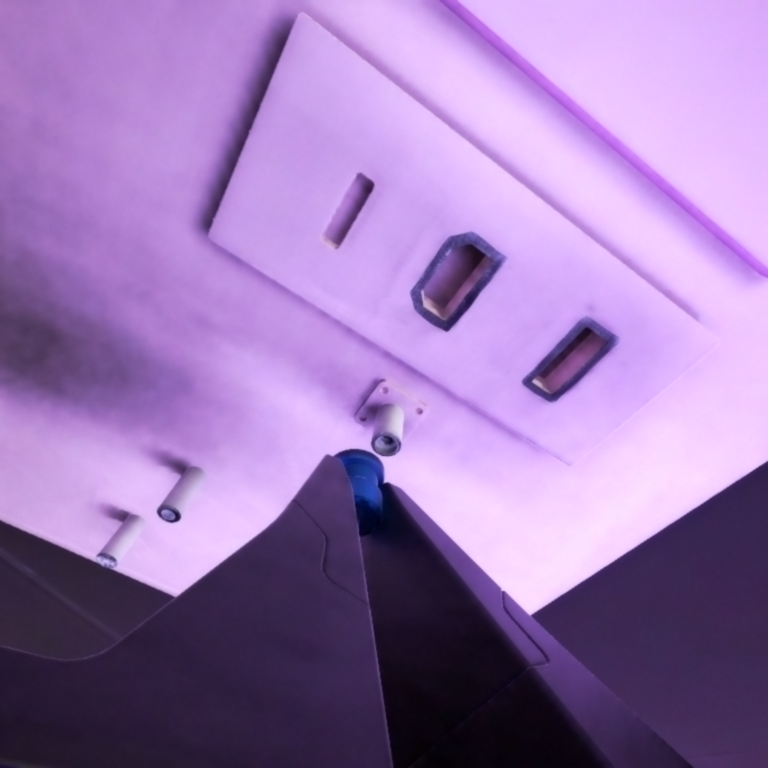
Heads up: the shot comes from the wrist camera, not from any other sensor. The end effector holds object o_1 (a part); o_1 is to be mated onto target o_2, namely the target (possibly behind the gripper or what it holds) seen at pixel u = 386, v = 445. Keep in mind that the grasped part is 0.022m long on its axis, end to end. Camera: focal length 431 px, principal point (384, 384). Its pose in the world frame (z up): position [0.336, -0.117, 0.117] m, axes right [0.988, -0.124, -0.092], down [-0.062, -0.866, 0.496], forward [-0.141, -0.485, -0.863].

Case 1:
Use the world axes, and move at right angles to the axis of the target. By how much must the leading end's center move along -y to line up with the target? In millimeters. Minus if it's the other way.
+5.4
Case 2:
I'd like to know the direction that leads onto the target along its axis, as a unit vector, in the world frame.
[0.00, 0.00, -1.00]
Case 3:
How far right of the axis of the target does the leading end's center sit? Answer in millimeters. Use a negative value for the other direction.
-6.5
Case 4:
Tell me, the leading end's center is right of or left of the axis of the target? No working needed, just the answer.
Left
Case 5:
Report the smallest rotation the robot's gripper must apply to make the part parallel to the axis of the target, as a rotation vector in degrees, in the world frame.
[-1, -5, 0]
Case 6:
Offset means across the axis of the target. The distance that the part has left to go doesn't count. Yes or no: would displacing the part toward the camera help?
No
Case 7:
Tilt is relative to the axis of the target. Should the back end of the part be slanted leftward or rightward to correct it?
It should be slanted leftward.
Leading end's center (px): (355, 470)
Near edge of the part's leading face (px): (359, 447)
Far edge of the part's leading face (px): (352, 491)
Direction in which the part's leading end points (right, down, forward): [0.00, -0.51, 0.86]
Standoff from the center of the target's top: 16.1 mm
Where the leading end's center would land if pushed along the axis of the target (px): (364, 430)
